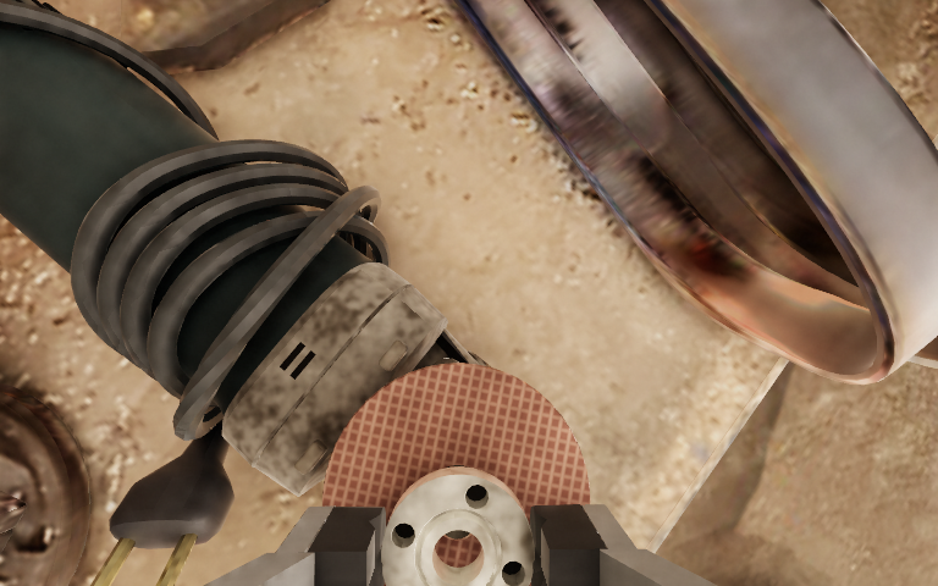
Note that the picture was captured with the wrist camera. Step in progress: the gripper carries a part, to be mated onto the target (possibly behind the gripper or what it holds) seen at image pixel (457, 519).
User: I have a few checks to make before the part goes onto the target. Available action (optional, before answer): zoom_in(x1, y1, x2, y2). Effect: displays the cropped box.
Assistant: zoom_in(320, 366, 540, 586)
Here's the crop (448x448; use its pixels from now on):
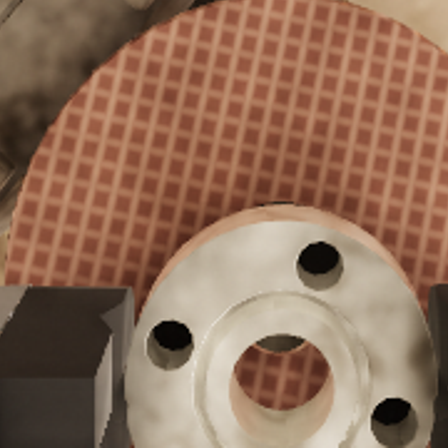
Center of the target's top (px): (279, 313)
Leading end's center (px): (281, 357)
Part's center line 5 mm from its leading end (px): (281, 384)
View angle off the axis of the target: 22 degrees
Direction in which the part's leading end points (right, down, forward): [-0.02, 0.10, 0.99]
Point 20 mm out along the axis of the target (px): (279, 421)
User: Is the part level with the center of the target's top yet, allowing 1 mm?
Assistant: Yes
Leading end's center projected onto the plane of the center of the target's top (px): (281, 354)
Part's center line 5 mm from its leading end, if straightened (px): (281, 383)
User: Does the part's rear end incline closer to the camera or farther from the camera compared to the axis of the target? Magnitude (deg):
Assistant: Farther, 1 degree
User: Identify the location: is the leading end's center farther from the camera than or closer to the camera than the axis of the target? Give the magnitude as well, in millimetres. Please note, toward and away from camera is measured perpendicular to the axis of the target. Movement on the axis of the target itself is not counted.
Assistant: Farther, 4.0 mm
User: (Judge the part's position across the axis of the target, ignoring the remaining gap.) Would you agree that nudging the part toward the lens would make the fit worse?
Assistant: No
